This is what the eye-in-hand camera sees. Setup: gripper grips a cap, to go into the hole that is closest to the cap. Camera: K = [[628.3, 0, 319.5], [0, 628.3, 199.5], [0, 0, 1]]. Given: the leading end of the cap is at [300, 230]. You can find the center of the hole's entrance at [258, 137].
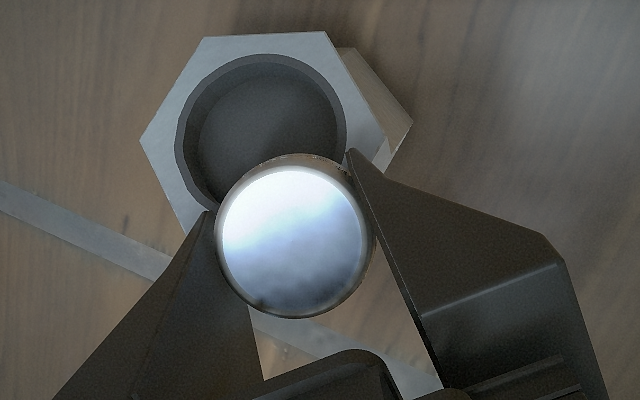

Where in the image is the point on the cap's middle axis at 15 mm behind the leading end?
[292, 239]
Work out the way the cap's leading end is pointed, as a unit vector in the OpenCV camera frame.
[0.09, -0.09, 0.99]
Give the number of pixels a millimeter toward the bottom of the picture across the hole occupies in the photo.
3.4
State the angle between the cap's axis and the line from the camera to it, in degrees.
10 deg
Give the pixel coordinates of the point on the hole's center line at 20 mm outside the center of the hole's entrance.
[238, 117]
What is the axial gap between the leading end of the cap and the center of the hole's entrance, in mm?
7.8 mm
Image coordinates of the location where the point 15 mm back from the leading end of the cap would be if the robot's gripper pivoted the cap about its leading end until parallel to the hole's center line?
[288, 223]
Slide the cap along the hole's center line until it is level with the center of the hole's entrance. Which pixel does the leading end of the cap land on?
[305, 234]
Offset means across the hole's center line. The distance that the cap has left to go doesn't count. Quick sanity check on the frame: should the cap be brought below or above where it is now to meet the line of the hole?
Above
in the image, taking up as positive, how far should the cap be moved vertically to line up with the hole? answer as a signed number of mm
+27.7 mm
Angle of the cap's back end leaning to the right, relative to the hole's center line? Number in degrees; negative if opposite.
4
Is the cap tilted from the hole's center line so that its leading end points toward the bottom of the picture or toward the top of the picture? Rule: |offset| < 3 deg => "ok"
Up
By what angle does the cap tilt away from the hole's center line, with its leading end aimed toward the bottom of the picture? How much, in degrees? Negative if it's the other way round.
-14
